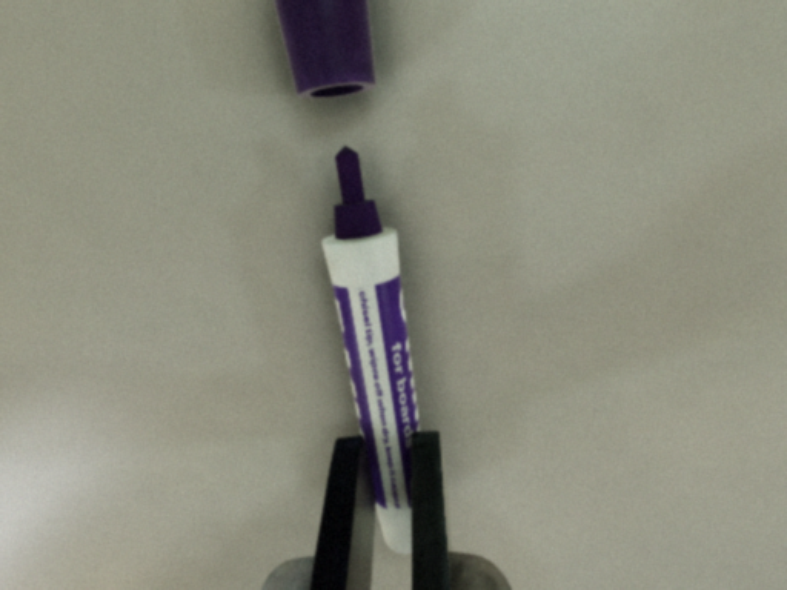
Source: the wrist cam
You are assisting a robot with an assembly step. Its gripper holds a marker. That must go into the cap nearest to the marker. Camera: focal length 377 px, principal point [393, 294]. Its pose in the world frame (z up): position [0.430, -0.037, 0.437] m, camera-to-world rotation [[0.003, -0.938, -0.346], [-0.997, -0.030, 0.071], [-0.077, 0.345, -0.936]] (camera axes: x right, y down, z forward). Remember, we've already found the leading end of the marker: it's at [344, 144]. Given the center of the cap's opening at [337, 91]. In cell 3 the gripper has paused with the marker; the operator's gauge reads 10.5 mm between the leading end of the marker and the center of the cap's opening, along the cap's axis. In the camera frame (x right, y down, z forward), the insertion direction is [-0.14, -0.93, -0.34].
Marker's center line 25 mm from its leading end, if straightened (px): [364, 258]

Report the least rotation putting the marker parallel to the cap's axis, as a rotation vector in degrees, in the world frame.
[0, -1, 0]

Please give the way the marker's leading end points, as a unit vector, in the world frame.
[0.99, 0.13, -0.01]
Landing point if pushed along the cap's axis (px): [335, 89]

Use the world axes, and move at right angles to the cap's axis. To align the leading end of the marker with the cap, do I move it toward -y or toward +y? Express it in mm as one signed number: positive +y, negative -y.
0.2
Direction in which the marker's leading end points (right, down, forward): [-0.13, -0.94, -0.32]

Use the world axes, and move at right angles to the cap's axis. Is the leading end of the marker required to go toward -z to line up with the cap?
Yes
